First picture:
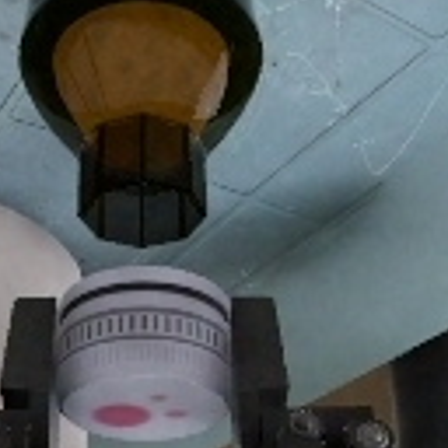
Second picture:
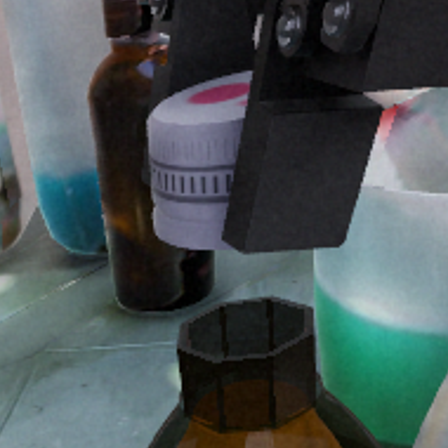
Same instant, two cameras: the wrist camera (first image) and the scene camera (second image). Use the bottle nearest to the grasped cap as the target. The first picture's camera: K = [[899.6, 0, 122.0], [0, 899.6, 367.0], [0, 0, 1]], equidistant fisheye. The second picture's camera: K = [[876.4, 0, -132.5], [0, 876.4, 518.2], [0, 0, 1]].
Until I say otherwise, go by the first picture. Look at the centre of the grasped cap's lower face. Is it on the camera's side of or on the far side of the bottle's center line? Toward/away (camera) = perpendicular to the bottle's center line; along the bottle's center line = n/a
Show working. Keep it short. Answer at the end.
The first picture: leading end at (144, 310), bottle at (142, 215)
The second picture: leading end at (247, 212), bottle at (244, 327)
Let g be the gap along the axis, d the offset away from the first picture's camera, and s the offset to the right in the first picture
s ≈ 0.2 mm
In the first picture it looks 16.3 mm out along the axis: 0.84 g + 0.54 d = 16.3
In the second picture it looks 1.6 mm across the axis (right is positive): -0.93 d + 0.36 s = 1.6
Solving: g = 20.5 mm, d = -1.6 mm
Answer: camera's side
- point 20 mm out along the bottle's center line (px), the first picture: (143, 312)
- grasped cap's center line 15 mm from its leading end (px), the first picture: (144, 391)
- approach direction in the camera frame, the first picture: [0.00, -0.92, 0.39]
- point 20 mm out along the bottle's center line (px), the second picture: (237, 218)
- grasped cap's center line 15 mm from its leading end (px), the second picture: (244, 117)
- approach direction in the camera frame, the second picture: [0.30, 0.77, 0.56]
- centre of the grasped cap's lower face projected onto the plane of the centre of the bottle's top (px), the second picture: (254, 324)
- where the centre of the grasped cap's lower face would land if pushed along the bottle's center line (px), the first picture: (143, 210)
